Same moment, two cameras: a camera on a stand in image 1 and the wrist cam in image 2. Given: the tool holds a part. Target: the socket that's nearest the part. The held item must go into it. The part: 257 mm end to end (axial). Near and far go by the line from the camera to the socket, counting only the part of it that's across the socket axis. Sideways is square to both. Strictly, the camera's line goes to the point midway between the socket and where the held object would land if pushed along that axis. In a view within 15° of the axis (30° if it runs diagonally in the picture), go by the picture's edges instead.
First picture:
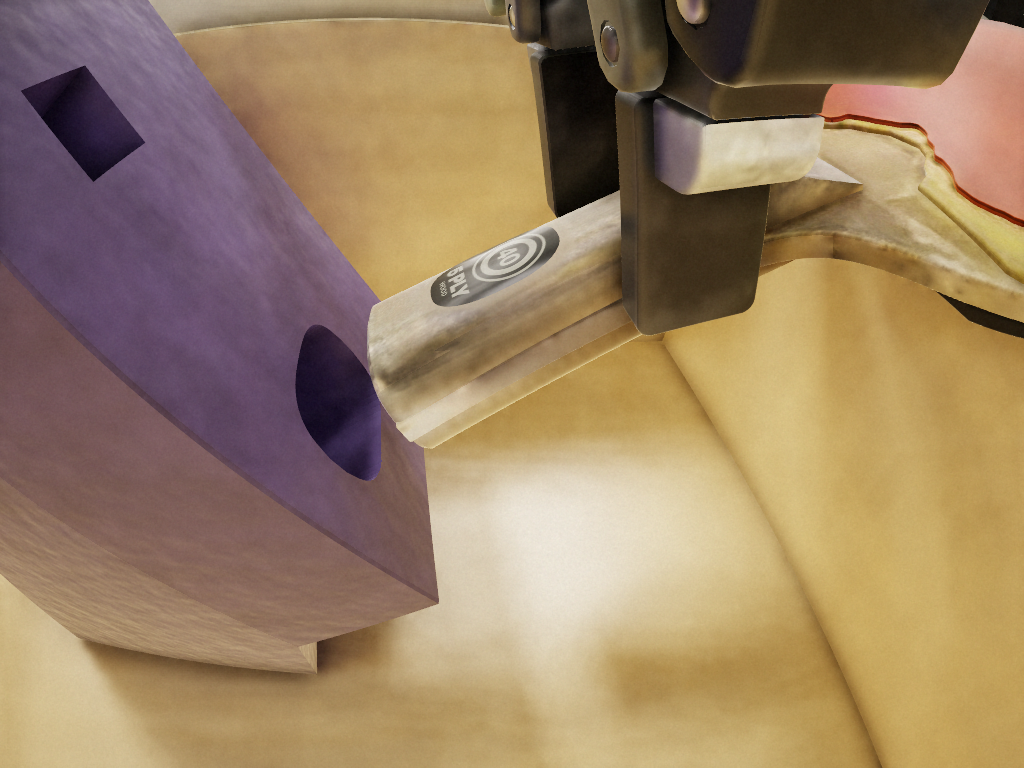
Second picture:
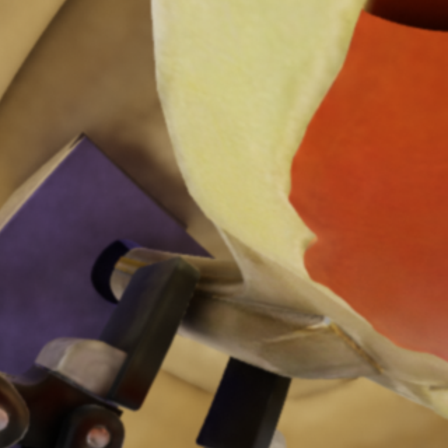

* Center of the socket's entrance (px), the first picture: (342, 398)
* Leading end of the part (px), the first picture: (396, 377)
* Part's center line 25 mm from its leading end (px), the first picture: (504, 323)
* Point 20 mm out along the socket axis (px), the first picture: (419, 357)
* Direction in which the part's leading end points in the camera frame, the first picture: [-0.89, 0.42, 0.16]
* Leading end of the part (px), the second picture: (147, 285)
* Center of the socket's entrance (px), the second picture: (131, 279)
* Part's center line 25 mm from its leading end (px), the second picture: (176, 295)
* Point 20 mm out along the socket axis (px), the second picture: (149, 286)
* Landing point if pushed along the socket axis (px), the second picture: (134, 280)
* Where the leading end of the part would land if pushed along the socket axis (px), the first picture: (344, 405)

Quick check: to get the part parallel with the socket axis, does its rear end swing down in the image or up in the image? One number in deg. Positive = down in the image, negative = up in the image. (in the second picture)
+2

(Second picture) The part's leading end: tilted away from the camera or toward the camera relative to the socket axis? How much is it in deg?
0°
